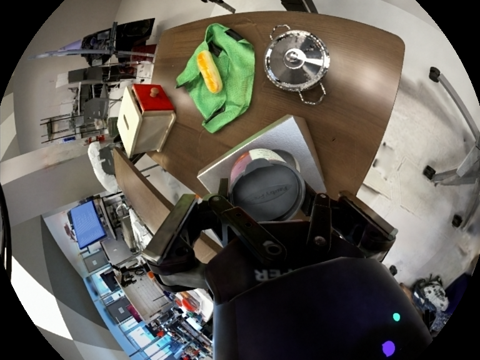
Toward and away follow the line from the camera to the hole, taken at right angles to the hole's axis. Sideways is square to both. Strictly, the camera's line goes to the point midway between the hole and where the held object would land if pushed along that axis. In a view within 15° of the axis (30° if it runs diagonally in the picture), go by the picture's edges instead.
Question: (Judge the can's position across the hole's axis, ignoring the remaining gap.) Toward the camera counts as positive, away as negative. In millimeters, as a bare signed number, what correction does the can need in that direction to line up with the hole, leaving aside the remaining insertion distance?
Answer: -12.1
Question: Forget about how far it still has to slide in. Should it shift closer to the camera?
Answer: No
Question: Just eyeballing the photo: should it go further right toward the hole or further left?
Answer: It should go further right.
